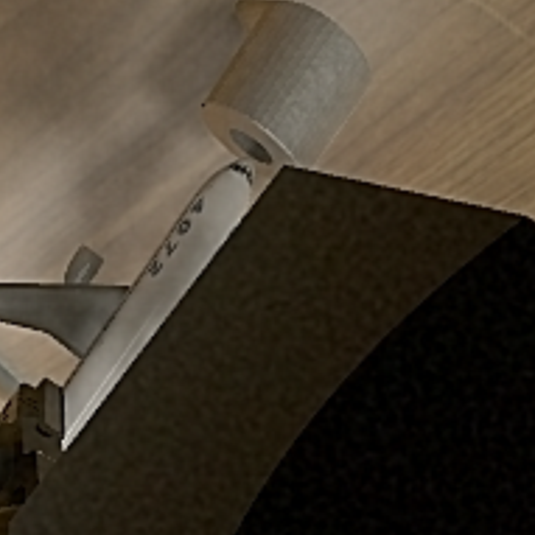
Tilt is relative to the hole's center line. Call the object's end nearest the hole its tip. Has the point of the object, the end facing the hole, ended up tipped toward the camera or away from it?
Away from it
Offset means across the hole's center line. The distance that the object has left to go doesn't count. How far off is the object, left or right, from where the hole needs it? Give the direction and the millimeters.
1.9 mm right
